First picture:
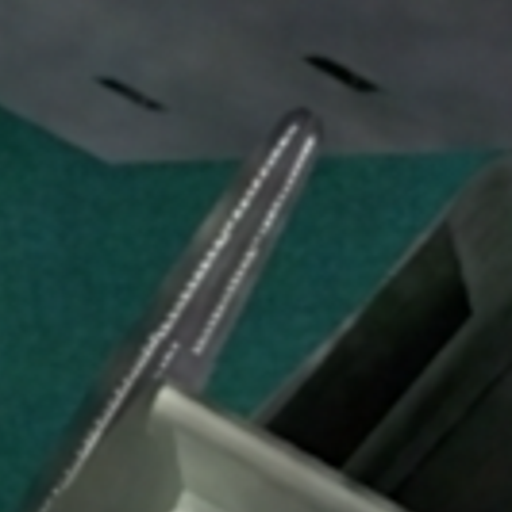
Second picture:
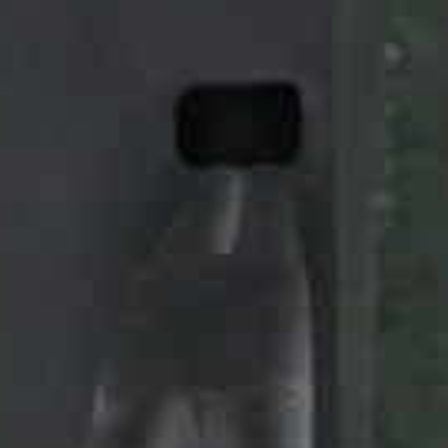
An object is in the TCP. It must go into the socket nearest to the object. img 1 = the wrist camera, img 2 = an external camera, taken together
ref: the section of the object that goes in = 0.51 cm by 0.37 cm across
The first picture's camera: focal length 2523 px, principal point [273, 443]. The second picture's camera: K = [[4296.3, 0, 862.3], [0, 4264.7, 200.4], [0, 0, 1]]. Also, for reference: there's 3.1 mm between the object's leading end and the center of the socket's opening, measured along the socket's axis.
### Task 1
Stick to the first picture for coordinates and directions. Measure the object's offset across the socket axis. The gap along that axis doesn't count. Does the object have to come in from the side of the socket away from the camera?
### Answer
Yes

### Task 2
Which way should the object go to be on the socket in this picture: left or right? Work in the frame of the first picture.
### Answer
right

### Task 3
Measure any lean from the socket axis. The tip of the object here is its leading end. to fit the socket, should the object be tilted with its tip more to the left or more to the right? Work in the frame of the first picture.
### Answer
left

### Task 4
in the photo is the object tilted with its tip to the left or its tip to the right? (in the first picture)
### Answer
right

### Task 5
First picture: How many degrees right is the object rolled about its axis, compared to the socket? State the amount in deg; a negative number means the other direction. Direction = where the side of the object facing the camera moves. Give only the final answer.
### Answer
0

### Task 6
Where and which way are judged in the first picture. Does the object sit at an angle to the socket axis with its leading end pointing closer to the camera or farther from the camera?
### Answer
Closer

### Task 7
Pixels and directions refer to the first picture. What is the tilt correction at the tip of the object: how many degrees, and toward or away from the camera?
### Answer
8° away from the camera
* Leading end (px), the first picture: [311, 112]
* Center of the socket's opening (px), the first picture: [341, 73]
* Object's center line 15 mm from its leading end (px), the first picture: [207, 285]
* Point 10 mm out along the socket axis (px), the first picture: [287, 195]
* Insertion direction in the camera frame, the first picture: [0.40, -0.91, 0.10]
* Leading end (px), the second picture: [243, 187]
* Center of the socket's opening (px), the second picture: [241, 132]
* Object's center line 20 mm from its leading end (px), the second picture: [221, 312]
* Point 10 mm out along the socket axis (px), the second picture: [245, 144]
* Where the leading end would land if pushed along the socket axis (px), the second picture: [242, 182]
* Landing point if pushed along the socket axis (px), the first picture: [328, 75]
